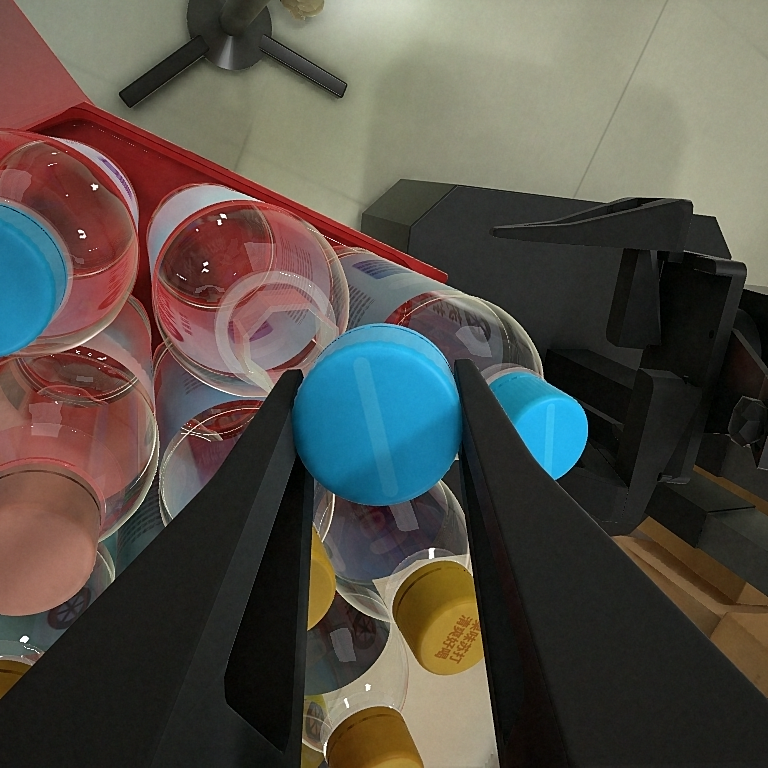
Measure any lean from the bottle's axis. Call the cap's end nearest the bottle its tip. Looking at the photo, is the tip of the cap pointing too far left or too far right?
It's pointing too far right.

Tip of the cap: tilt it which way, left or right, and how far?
22.4° to the left

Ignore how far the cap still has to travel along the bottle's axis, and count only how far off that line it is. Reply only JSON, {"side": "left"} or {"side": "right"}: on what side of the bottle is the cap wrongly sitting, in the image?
{"side": "right"}

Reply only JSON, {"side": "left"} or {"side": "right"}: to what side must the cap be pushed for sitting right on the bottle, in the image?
{"side": "left"}

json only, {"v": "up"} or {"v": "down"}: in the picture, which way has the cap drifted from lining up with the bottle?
{"v": "down"}

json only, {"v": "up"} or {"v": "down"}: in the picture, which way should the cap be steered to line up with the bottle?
{"v": "up"}

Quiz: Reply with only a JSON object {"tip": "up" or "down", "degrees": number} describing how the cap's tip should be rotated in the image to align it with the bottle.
{"tip": "up", "degrees": 7.3}

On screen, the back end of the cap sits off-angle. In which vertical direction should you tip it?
Down

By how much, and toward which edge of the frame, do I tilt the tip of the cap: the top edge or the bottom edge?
7.3° toward the top edge
